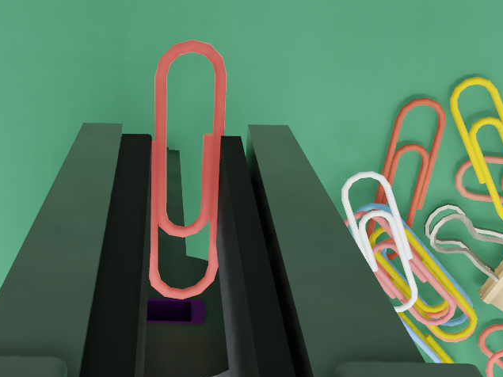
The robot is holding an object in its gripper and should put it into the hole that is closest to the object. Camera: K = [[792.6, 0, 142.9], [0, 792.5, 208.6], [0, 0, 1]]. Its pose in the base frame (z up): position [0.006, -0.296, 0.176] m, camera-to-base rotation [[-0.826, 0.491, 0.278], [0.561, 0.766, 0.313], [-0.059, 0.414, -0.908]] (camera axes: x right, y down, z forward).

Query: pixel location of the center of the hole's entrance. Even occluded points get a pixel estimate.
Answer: (144, 310)
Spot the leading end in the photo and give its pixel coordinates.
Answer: (182, 299)
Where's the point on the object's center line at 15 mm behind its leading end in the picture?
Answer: (185, 165)
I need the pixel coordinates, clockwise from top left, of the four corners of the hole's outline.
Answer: (97, 299), (194, 301), (194, 321), (93, 319)
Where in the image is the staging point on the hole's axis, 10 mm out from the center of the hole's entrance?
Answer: (143, 231)
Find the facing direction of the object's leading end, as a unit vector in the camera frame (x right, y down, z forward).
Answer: [0.00, 0.95, 0.32]
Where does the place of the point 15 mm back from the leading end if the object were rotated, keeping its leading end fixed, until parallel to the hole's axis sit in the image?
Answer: (183, 170)
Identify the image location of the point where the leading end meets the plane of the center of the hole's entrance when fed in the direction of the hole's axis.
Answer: (182, 326)
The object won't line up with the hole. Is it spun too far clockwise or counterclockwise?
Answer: It's spun 15° too far counterclockwise.
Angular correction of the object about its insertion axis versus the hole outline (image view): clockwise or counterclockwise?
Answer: clockwise
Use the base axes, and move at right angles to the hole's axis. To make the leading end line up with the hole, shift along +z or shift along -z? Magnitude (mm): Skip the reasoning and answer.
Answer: 3.1 mm -z
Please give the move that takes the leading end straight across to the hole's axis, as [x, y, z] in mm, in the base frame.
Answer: [3.6, -2.4, -3.1]
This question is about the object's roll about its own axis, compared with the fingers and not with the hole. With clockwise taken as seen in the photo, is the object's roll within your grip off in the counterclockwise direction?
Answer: Yes
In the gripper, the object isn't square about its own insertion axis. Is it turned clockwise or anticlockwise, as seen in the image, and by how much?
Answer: anticlockwise, 14°
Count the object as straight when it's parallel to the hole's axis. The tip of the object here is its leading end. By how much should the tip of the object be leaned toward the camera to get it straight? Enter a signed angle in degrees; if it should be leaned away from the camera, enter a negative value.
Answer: -6°
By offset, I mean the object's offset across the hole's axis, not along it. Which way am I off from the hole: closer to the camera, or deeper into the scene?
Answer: Closer to the camera.
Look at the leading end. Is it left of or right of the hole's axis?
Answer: right
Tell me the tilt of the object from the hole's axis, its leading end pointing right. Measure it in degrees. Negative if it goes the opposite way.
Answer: -1
